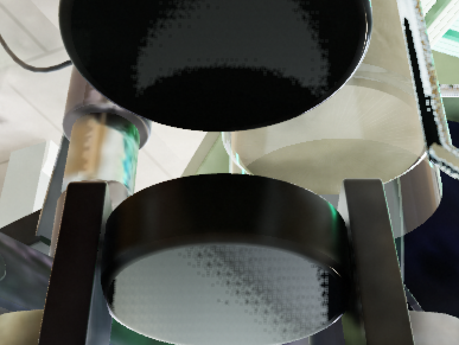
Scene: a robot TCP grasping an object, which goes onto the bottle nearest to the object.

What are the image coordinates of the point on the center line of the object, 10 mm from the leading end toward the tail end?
(225, 289)
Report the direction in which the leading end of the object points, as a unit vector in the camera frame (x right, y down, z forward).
[0.01, -0.78, 0.62]
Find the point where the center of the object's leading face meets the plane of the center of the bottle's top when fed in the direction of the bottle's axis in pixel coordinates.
(227, 150)
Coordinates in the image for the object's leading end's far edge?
(233, 293)
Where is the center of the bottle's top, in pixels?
(330, 145)
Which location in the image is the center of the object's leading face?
(225, 240)
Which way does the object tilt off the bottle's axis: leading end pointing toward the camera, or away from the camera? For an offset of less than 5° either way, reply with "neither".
neither
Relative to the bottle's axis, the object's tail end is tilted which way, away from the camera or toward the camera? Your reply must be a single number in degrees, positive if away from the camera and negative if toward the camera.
0
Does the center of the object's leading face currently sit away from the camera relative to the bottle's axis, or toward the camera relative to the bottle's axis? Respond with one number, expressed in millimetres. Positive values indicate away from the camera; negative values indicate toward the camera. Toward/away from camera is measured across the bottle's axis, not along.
0
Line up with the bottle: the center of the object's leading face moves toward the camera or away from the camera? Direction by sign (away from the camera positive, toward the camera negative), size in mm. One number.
0
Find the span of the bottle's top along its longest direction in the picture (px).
189
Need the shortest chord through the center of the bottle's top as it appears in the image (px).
110
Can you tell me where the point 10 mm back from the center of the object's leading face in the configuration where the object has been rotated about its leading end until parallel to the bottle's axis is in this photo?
(224, 290)
